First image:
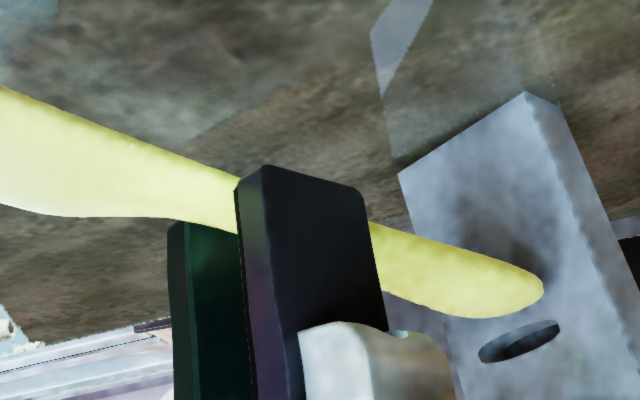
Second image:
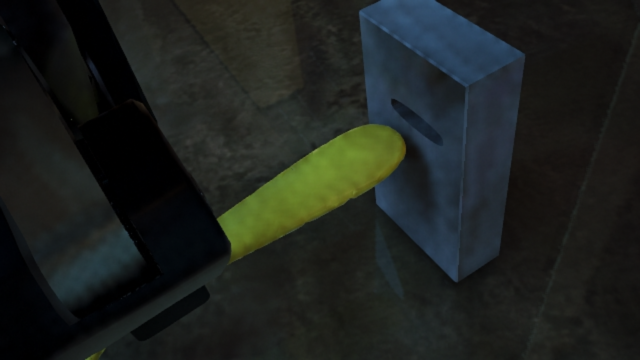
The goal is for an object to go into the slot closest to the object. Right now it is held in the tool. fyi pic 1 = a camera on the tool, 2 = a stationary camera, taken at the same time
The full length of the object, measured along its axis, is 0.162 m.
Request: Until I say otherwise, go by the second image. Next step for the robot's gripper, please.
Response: Swing the object's back end 4 degrees up in the image and 6 degrees towards the camera, pivoting on its leading end. Shift the object 9.2 mm towards the camera. Then slide it straight in.
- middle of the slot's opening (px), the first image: [517, 342]
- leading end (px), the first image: [522, 304]
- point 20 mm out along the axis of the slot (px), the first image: [469, 341]
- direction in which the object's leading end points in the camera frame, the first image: [0.72, 0.26, 0.64]
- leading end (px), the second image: [398, 133]
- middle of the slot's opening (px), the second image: [416, 121]
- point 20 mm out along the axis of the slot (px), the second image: [357, 153]
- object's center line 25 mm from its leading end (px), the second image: [328, 178]
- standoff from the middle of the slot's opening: 2.1 mm
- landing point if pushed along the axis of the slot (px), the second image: [404, 130]
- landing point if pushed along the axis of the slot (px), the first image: [526, 305]

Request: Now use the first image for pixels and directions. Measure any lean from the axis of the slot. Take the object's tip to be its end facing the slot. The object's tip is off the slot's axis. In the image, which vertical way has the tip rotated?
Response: Down

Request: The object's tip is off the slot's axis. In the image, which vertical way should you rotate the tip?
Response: Up

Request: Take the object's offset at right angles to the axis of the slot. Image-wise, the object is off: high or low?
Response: High

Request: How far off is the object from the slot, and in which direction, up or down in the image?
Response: 8.9 mm up
